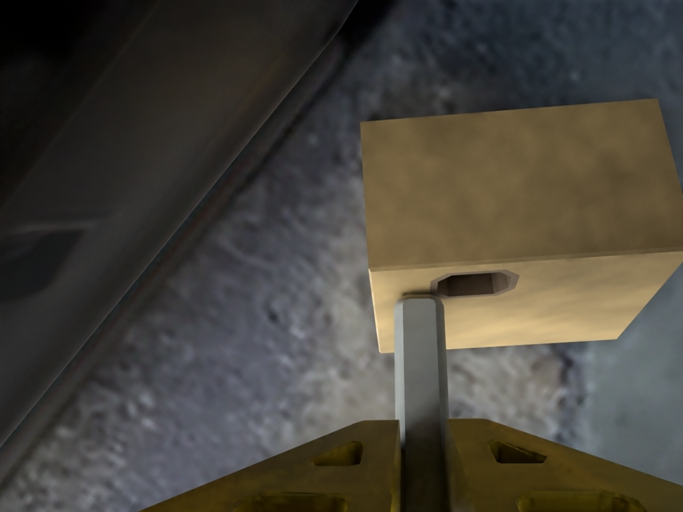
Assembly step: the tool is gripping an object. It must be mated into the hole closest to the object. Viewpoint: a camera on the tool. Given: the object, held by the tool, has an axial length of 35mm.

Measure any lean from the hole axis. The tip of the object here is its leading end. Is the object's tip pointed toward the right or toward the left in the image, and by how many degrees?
Toward the right, 3°
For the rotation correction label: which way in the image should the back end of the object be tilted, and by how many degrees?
Right, 3°
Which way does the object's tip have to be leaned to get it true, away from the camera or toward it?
Toward
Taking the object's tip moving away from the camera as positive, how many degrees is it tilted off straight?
4°
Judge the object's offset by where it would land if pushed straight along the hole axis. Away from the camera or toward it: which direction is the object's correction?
Toward the camera.
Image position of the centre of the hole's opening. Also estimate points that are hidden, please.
(473, 284)
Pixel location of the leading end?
(418, 298)
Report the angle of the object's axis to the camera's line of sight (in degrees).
66
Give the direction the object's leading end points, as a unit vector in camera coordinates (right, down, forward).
[0.02, -0.88, 0.47]
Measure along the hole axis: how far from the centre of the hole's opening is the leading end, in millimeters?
0 mm
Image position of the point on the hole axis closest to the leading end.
(473, 287)
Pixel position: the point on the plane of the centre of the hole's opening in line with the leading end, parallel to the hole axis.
(418, 295)
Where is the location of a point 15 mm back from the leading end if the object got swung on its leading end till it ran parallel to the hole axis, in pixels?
(427, 399)
